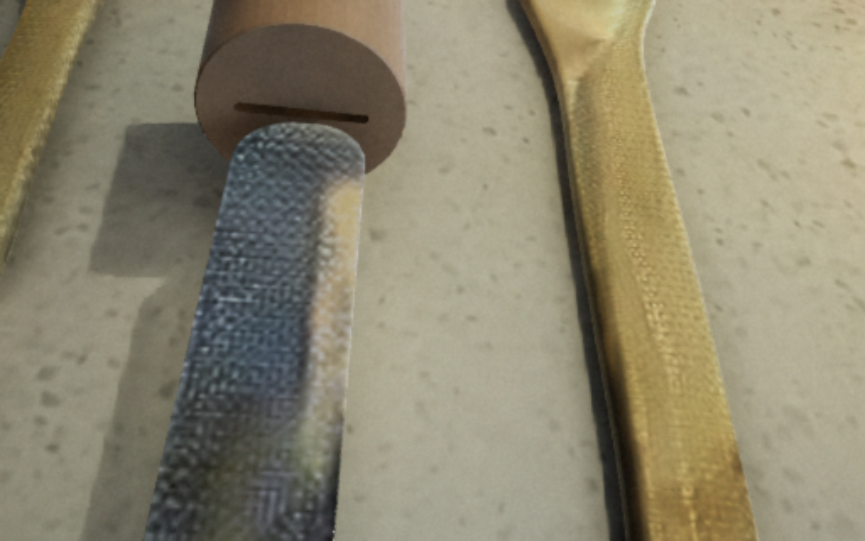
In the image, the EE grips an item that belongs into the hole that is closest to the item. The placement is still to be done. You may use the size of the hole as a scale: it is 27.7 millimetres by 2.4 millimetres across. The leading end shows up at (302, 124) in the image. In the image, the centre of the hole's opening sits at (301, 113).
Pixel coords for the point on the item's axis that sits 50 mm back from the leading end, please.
(278, 325)

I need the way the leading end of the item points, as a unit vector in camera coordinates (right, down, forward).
[-0.01, -0.78, 0.62]

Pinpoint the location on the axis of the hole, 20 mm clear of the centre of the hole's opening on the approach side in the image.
(296, 180)

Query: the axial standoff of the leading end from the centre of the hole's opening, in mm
3.3 mm

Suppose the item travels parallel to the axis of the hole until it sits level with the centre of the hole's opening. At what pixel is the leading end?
(303, 113)

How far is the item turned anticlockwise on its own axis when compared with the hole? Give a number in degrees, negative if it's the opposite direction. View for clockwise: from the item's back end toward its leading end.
+6

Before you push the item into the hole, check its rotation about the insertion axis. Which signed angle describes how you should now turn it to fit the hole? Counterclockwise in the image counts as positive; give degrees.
-6°

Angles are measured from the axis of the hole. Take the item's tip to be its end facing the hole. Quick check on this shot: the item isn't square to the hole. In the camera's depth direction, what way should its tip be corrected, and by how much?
Away from the camera, 3°

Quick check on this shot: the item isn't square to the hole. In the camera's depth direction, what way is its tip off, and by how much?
Toward the camera, 3°

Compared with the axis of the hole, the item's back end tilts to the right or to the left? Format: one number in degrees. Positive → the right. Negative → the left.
-1

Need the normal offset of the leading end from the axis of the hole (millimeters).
0.3 mm
